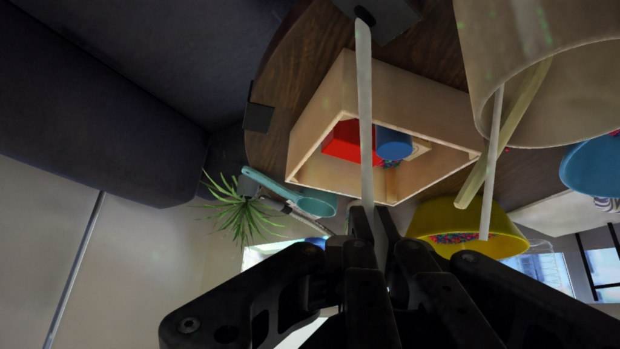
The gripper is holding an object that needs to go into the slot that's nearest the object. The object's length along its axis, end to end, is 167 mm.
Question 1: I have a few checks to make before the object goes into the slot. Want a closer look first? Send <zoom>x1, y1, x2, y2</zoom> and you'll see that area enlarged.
<zoom>300, 0, 430, 130</zoom>
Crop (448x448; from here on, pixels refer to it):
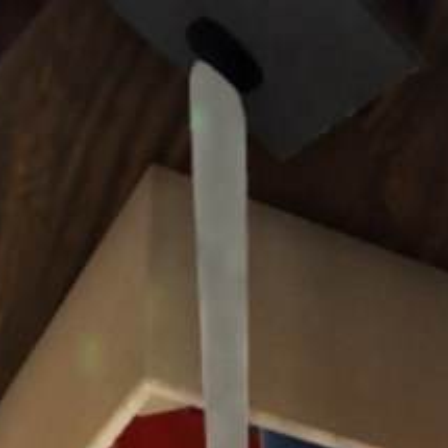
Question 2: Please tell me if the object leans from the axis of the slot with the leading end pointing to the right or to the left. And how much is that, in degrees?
1° left
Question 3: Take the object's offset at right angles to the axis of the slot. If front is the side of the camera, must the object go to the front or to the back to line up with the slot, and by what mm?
To the back, 2.2 mm.
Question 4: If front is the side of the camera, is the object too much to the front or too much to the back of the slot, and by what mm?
Too much to the front, 2.2 mm.
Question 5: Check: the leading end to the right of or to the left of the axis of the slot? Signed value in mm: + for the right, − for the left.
-1.5
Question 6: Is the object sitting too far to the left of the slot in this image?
Yes
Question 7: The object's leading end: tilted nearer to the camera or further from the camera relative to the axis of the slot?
Nearer
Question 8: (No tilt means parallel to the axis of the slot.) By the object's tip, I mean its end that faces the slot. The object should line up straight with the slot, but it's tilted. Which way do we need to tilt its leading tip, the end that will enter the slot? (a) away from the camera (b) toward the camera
a
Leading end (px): (217, 80)
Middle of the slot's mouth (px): (225, 56)
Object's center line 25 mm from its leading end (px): (219, 186)
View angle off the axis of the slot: 38°
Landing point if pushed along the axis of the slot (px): (216, 47)
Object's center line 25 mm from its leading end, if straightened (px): (217, 179)
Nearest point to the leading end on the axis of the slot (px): (225, 89)
